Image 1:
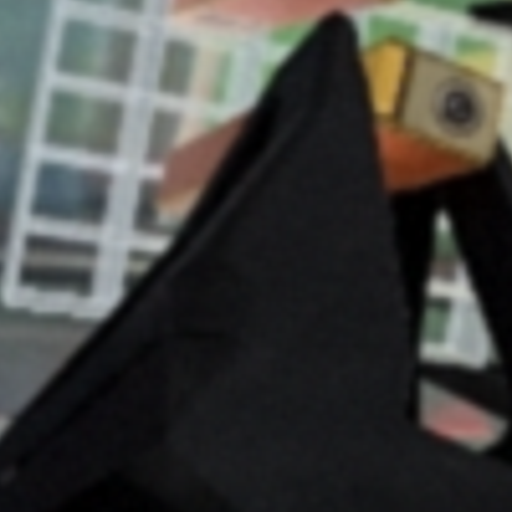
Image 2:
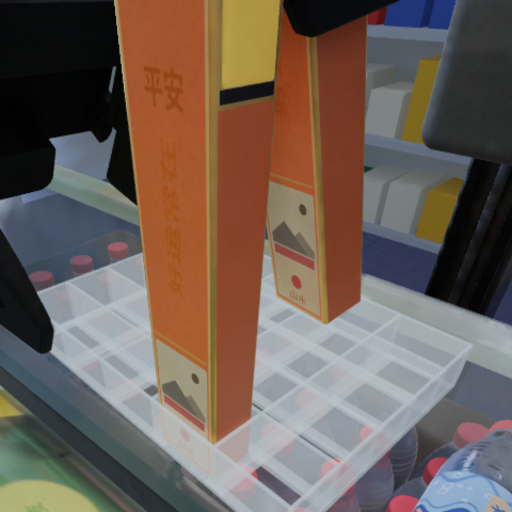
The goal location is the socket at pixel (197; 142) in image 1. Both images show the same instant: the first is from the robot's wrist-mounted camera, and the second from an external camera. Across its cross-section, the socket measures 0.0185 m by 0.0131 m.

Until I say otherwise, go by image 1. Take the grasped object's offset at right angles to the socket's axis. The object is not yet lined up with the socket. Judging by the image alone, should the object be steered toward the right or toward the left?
Toward the right

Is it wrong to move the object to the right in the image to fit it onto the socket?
No

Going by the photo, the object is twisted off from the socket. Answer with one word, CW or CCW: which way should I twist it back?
CCW

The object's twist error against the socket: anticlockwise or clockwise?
The twist error is clockwise.

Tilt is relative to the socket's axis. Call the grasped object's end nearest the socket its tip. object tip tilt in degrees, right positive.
-6.9

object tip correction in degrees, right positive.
6.9

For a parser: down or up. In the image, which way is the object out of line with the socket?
down

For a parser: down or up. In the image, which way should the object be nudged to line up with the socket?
up

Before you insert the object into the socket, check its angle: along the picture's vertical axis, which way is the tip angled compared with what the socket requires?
Down

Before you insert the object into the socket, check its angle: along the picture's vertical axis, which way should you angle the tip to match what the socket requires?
Up
